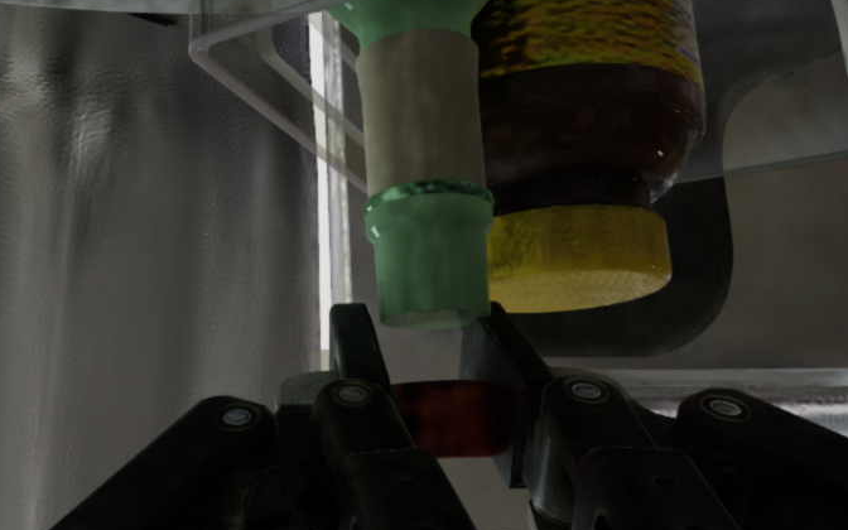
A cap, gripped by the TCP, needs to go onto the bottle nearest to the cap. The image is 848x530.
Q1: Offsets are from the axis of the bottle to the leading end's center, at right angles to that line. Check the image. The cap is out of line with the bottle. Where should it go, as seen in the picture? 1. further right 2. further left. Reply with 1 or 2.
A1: 1
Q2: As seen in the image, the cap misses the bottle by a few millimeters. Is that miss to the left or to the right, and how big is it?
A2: To the left, 2 mm
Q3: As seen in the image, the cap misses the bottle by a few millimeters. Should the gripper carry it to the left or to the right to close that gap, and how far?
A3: To the right, 2 mm
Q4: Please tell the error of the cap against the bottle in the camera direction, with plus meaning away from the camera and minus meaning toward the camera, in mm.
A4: -5 mm
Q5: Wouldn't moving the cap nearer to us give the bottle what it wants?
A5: No
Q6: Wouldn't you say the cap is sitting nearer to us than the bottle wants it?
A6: Yes
